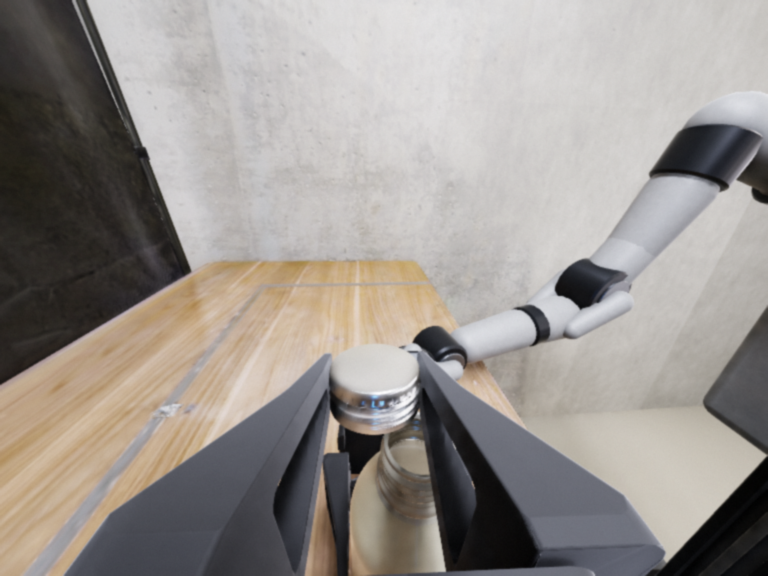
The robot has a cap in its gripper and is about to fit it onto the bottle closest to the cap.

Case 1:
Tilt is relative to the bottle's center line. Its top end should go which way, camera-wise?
Toward the camera.
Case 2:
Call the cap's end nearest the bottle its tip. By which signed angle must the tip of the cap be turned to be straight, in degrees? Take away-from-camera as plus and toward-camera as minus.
+8°
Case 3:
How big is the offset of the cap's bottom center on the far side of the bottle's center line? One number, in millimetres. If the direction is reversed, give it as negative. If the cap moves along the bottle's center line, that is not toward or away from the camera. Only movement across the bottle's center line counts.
0.7
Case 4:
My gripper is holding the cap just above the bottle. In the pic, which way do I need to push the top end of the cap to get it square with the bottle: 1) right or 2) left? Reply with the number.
1
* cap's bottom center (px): (374, 398)
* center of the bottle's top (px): (419, 440)
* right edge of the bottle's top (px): (456, 444)
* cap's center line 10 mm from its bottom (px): (374, 378)
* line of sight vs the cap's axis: 51 degrees
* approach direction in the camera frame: [-0.02, 0.92, 0.40]
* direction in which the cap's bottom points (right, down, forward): [-0.01, 0.96, 0.27]
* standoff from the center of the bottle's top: 22.4 mm
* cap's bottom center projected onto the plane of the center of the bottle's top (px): (374, 434)
